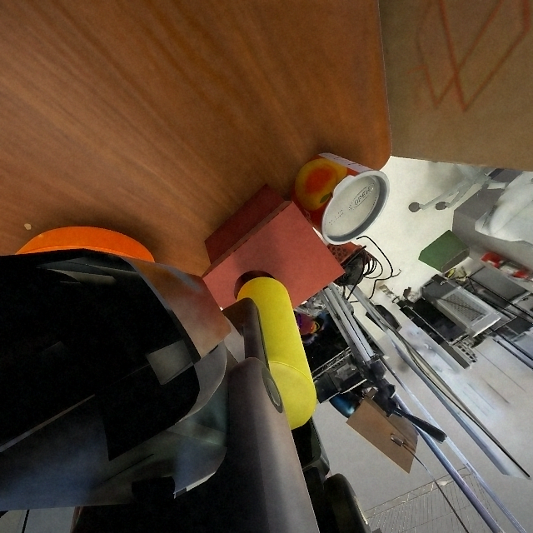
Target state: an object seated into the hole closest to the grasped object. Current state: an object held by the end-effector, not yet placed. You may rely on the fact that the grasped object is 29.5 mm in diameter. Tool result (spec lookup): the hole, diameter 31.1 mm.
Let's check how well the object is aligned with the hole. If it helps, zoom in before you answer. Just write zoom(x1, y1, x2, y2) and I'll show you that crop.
zoom(220, 220, 350, 350)
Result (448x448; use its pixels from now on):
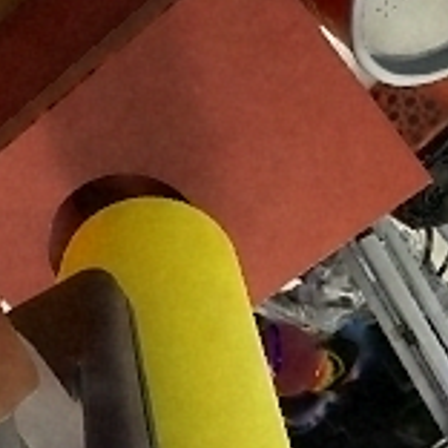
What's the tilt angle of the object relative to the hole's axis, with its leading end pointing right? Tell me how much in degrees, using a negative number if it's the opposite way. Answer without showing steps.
0.1
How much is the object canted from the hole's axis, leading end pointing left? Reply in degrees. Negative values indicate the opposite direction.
-0.1
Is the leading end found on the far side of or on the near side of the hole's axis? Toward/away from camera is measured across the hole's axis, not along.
near side
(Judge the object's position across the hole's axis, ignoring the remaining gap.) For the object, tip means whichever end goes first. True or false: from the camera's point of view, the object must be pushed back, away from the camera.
True
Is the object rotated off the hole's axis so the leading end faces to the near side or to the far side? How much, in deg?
far side, 1.1°
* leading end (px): (150, 279)
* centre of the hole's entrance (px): (126, 247)
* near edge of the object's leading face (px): (153, 196)
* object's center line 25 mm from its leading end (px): (150, 372)
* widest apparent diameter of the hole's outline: 158 px
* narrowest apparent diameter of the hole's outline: 142 px
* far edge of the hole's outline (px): (124, 316)
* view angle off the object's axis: 28.2°
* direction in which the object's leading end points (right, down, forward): [-0.02, -0.31, 0.95]
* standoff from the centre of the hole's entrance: 20.3 mm
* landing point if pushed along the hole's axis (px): (149, 227)
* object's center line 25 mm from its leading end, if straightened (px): (150, 375)
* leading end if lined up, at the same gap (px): (122, 302)
